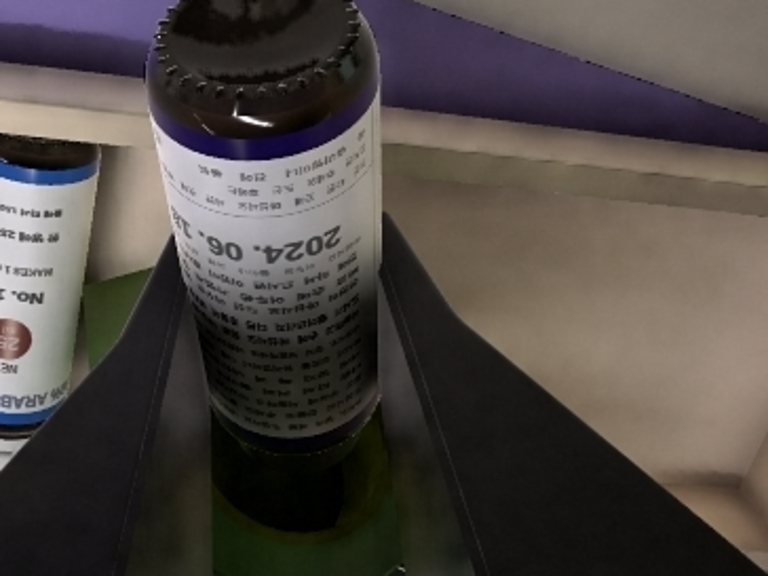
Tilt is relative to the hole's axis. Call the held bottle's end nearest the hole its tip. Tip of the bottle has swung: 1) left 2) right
2

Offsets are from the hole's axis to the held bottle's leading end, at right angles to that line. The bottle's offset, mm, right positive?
-0.9 mm

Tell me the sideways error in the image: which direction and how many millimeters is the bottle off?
Left, 0.9 mm

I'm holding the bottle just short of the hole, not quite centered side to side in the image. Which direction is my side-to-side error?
Leftward.

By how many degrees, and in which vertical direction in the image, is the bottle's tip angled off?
13° down

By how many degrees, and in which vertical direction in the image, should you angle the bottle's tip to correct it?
13° up

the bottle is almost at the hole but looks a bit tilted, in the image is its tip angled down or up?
its tip is angled down.
